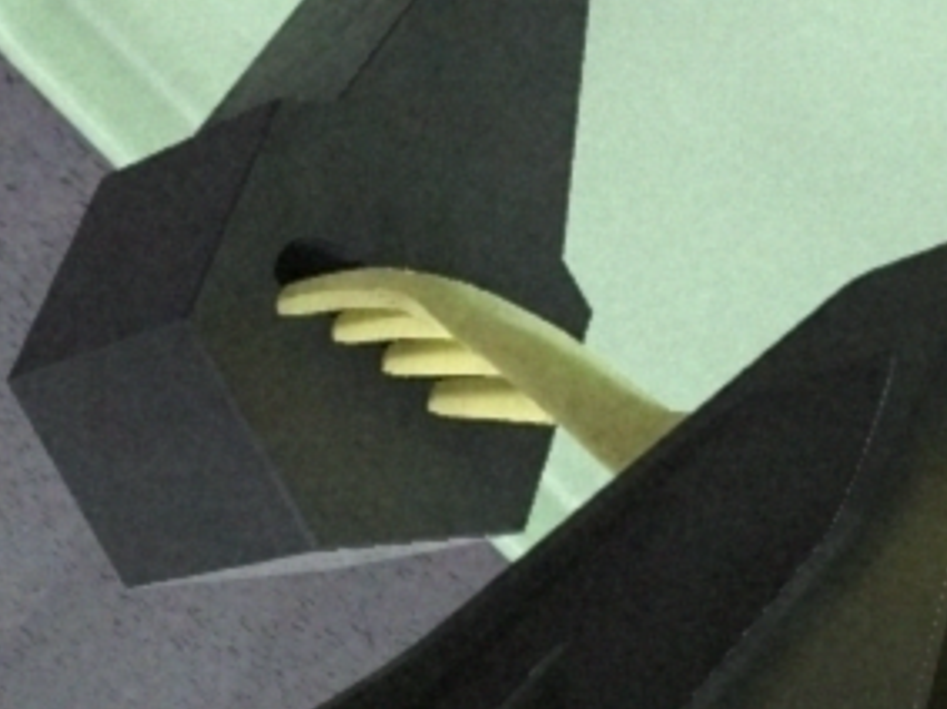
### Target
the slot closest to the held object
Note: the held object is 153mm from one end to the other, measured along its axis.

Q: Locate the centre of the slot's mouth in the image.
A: [404, 314]
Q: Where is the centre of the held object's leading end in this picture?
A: [363, 346]
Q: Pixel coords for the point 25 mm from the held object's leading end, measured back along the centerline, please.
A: [518, 339]
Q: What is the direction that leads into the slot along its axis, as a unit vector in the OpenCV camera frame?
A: [-0.62, 0.33, 0.71]
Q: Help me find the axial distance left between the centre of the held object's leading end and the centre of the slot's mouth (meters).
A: 0.0023 m
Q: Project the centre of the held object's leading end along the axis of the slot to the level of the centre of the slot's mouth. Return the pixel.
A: [349, 350]
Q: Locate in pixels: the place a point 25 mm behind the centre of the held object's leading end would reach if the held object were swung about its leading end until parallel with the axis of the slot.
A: [532, 295]
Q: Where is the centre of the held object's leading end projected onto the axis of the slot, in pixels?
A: [418, 310]
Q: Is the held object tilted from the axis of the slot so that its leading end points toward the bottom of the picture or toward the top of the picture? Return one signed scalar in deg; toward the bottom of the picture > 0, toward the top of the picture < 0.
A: -7.1
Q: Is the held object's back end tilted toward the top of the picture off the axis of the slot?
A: no
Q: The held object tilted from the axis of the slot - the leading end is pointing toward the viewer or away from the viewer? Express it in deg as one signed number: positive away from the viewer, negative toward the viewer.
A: 5.7
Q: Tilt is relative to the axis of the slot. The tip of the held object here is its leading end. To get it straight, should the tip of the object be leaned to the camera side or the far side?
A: Lean it 5.7° to the camera side.
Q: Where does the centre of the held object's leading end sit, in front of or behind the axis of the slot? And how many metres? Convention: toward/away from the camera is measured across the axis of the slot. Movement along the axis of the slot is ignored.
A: in front, 0.0071 m
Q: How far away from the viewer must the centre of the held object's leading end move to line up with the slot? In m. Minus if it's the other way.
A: 0.0071
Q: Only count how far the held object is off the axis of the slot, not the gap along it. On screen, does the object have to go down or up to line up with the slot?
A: Up
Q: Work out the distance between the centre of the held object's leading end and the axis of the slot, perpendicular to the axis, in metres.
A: 0.0072 m
